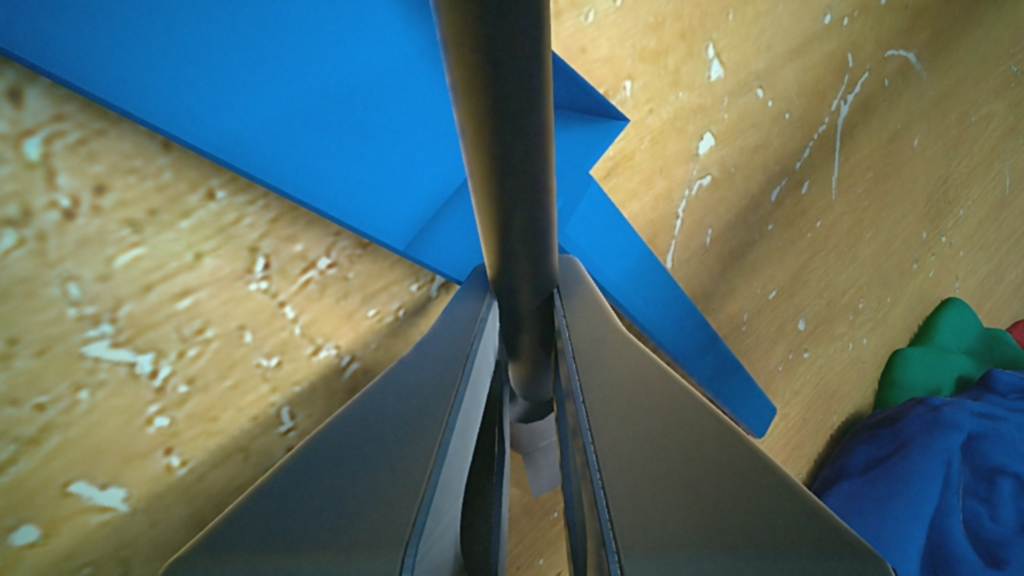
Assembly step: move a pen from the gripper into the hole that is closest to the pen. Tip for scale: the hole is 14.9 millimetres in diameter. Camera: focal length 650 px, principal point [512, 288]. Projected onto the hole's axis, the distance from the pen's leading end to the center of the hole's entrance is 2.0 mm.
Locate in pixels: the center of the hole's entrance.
[527, 394]
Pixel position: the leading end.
[536, 380]
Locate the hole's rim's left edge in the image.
[493, 401]
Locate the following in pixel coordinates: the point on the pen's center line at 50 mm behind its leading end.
[521, 253]
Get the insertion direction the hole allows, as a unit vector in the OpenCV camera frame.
[0.15, 0.71, 0.69]
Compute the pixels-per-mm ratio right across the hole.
4.7
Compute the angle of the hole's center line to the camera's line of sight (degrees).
37.3°
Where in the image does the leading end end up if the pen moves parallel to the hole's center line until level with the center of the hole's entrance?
[537, 385]
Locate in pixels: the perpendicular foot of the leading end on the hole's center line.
[526, 389]
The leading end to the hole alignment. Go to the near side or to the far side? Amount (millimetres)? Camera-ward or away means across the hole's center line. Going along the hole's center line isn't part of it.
near side, 1.7 mm
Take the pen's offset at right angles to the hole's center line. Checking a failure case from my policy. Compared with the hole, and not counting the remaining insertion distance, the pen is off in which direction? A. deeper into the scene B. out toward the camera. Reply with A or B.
A
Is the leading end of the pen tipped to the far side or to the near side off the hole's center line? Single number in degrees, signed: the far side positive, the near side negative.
16.6
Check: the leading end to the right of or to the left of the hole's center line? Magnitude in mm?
right, 2.5 mm
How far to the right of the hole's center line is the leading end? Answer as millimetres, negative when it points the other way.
2.5
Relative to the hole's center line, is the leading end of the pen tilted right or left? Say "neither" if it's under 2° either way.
neither
